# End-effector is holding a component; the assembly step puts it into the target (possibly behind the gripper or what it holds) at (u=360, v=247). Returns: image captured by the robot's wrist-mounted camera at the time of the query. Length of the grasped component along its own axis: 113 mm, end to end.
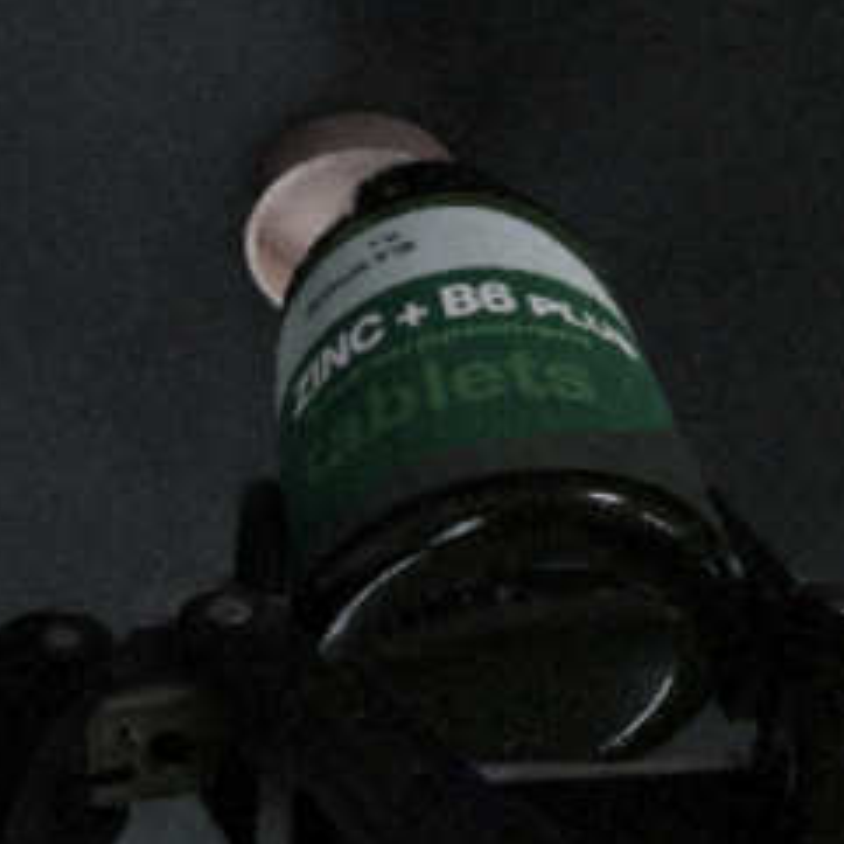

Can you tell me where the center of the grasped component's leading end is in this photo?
(428,262)
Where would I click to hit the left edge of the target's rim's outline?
(255,258)
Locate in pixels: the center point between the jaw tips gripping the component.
(474,521)
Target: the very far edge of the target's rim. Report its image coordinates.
(370,326)
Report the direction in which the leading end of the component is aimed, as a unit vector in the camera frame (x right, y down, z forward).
[0.02, -0.65, 0.76]
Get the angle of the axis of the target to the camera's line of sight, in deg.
37°
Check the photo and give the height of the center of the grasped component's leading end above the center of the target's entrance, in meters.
0.021 m
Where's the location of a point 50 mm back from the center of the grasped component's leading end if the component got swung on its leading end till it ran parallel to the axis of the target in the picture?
(450,435)
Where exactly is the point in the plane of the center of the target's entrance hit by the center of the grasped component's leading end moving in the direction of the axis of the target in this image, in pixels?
(419,205)
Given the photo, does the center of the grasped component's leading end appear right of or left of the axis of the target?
Right
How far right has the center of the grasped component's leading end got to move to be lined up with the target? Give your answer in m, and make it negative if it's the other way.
-0.015
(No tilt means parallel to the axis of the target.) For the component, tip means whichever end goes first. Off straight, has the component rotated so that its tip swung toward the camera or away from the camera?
Away from the camera
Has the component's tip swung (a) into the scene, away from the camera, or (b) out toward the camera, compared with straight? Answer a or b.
a
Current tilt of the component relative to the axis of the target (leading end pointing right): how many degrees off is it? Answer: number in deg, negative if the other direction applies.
-2
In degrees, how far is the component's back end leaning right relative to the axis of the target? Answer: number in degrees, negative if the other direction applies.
+2
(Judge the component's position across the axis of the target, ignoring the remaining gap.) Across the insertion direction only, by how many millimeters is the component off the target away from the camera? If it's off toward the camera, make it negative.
-10 mm
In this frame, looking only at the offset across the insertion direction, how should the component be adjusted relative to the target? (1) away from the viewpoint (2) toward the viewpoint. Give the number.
1
